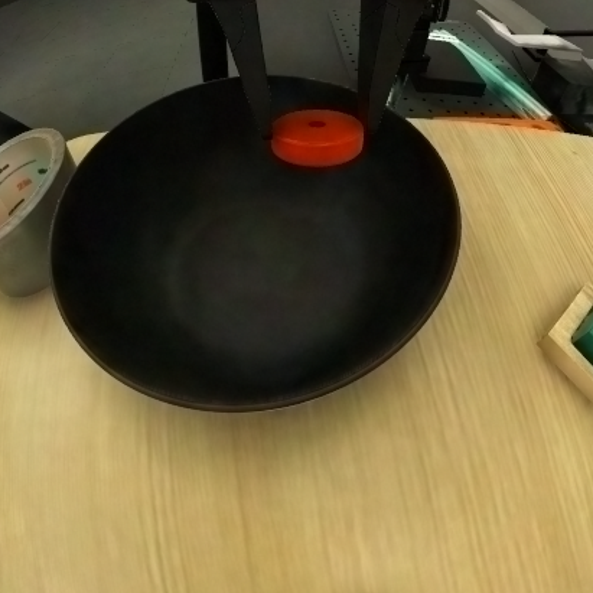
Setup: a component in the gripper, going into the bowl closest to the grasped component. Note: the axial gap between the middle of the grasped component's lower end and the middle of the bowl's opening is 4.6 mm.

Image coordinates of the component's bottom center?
(317, 146)
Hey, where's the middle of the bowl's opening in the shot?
(244, 180)
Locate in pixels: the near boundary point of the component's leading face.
(321, 168)
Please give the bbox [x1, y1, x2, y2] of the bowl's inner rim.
[50, 76, 455, 401]
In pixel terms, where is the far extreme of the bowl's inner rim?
(254, 75)
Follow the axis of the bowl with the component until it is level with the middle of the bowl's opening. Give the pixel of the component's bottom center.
(316, 155)
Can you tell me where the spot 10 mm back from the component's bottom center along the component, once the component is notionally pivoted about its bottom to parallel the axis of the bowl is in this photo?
(318, 127)
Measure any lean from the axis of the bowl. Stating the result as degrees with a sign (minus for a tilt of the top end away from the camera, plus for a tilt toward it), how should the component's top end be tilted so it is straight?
+14°
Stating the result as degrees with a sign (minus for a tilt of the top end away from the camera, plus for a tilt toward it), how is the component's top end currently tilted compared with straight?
-14°
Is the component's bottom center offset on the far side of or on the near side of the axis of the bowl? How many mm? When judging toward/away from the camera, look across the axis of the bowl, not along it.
far side, 12.7 mm
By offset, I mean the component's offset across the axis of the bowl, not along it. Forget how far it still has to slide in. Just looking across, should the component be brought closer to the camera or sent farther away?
closer
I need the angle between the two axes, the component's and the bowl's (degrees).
14 degrees
